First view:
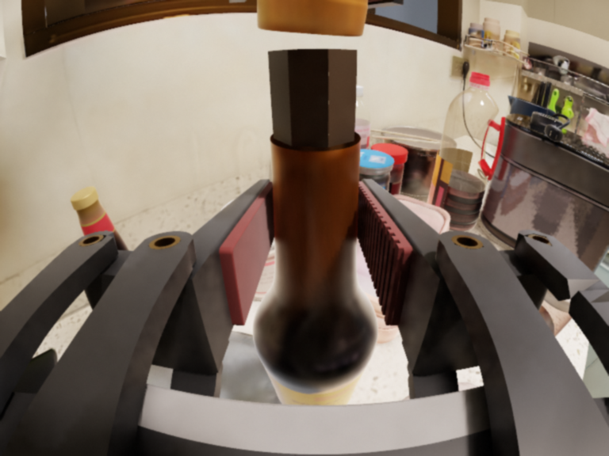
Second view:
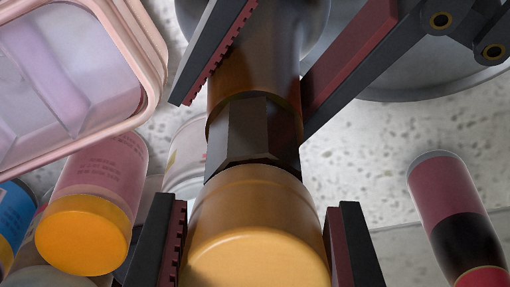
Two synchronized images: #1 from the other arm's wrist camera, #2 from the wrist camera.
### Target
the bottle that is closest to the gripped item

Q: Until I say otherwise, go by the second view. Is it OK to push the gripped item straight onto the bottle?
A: No. Tilt the gripped item's back end 11.6° away from the camera, pivoting on its leading end. Move the gripped item 2.5 mm toward the camera. Then guide it straight on.
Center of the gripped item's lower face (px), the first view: [310, 29]
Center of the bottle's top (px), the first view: [313, 49]
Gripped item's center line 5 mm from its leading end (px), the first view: [311, 14]
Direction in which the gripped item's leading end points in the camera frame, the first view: [-0.07, 0.69, 0.72]
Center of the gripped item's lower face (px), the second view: [254, 218]
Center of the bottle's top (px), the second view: [254, 194]
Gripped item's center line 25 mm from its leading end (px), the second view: [254, 277]
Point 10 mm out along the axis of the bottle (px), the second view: [255, 220]
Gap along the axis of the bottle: 6.9 mm
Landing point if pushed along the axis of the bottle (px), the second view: [254, 201]
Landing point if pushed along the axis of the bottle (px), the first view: [310, 49]
